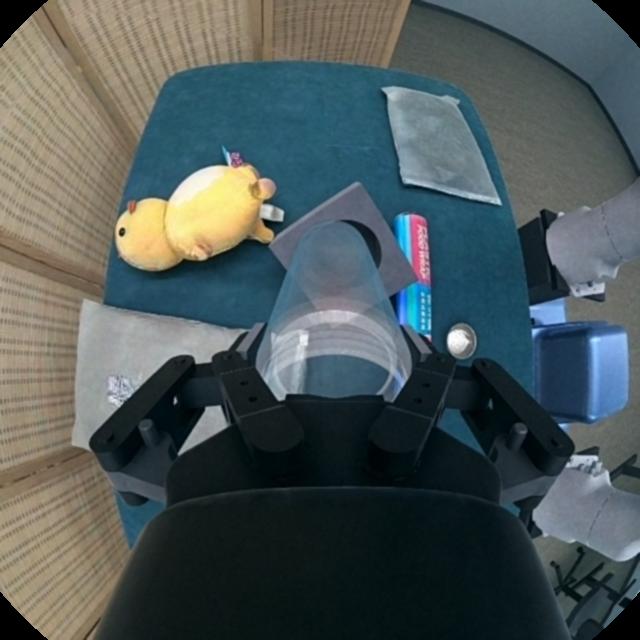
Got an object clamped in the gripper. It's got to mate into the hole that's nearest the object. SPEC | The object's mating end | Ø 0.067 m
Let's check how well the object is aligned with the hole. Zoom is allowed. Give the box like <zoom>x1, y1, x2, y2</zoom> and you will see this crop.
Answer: <zoom>200, 130, 470, 400</zoom>
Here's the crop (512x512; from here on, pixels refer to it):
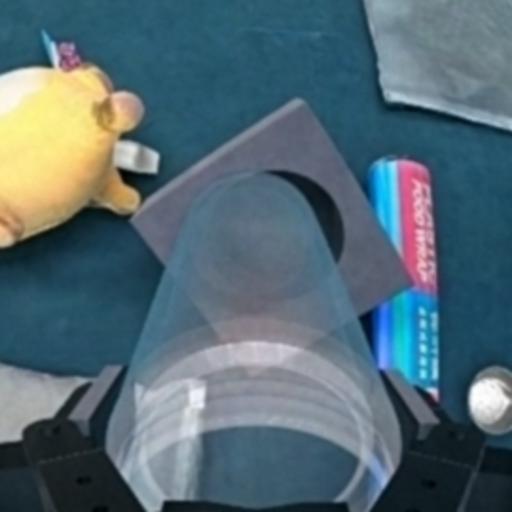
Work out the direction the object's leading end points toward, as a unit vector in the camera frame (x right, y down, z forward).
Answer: [0.03, -0.51, 0.86]
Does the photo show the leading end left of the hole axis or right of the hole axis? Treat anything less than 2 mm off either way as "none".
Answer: left
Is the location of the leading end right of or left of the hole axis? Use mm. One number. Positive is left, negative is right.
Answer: +12.9
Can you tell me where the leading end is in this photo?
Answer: (250, 234)
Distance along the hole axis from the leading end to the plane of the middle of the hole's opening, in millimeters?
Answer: Hard to tell at this size: about 0 to 15 mm. A closer look would help.
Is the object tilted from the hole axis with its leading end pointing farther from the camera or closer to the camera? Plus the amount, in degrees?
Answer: closer, 1°
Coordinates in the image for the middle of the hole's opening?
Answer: (276, 238)
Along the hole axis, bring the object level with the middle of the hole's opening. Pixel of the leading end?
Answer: (250, 232)
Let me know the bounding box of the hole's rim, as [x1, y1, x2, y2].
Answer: [207, 170, 344, 300]
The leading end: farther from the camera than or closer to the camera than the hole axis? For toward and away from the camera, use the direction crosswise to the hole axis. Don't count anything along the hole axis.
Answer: closer
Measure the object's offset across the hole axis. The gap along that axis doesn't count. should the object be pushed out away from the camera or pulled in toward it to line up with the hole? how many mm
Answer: pushed out away from the camera, 3.7 mm
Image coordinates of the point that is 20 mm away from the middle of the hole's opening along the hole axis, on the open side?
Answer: (277, 250)
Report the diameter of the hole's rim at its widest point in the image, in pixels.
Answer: 137 px
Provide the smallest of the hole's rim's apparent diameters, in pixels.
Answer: 130 px
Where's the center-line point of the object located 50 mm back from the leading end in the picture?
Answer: (251, 270)
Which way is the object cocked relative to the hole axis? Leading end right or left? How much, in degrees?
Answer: left, 1°
